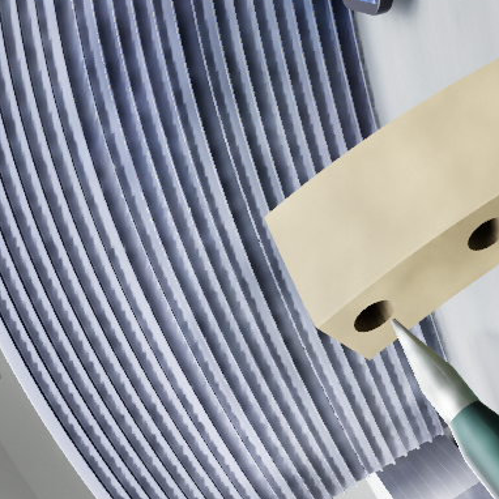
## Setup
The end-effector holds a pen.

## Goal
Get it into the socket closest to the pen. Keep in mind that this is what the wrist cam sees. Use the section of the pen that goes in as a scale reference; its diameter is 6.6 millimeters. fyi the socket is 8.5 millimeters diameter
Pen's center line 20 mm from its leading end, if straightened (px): (448, 409)
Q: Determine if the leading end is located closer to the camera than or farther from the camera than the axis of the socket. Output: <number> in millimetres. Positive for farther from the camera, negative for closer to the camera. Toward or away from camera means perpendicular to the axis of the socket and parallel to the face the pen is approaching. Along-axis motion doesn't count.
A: -1.8
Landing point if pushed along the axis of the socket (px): (383, 304)
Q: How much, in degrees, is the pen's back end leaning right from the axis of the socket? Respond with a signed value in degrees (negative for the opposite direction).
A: 5
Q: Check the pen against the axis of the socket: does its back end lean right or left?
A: Right
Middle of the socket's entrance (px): (374, 316)
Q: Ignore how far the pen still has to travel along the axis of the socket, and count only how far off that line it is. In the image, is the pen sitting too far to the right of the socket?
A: Yes
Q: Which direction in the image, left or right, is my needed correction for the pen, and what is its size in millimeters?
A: Left, 2.5 mm
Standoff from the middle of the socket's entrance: 3.9 mm
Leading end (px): (393, 320)
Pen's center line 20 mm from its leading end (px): (456, 403)
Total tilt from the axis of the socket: 5 deg
